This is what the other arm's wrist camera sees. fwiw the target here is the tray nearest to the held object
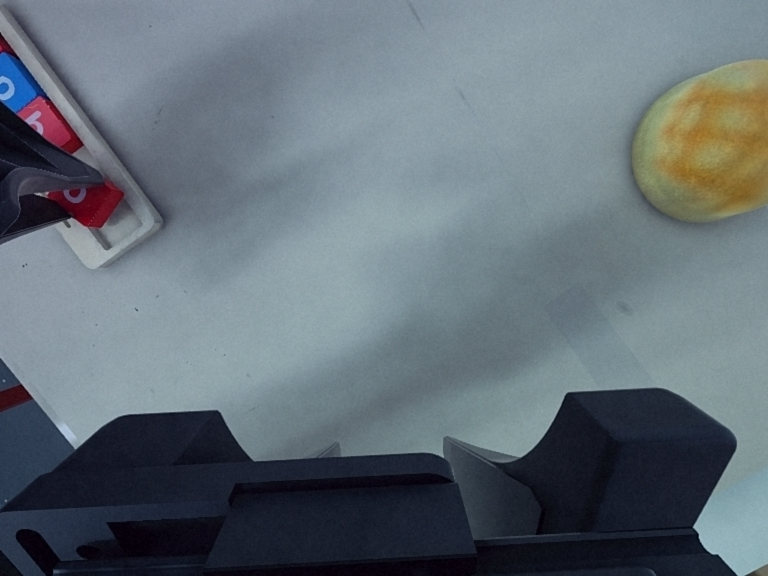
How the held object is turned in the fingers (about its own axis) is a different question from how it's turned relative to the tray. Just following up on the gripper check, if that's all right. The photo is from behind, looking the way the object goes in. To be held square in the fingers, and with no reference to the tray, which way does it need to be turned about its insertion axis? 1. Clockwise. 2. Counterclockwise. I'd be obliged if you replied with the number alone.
1
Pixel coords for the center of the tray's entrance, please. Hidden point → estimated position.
[92, 195]
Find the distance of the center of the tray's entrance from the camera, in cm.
28.2 cm
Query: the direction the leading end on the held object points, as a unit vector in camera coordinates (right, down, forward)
[0.00, -0.11, 0.99]
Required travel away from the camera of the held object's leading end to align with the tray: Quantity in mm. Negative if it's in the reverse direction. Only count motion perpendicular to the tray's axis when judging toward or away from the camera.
1
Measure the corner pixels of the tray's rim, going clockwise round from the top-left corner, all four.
[39, 166], [78, 136], [144, 224], [106, 252]
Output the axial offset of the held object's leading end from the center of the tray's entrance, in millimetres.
1
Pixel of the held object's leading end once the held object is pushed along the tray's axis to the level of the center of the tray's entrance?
[94, 197]
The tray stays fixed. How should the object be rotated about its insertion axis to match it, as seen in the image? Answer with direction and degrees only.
clockwise 17 degrees
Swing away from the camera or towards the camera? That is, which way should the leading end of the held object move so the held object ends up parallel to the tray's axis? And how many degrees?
0°
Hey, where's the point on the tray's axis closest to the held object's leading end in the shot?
[91, 195]
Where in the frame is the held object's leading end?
[93, 196]
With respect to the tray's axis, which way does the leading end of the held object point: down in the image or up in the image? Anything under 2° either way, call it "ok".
ok
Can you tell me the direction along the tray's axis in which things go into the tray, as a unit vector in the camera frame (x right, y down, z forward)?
[0.00, -0.11, 0.99]
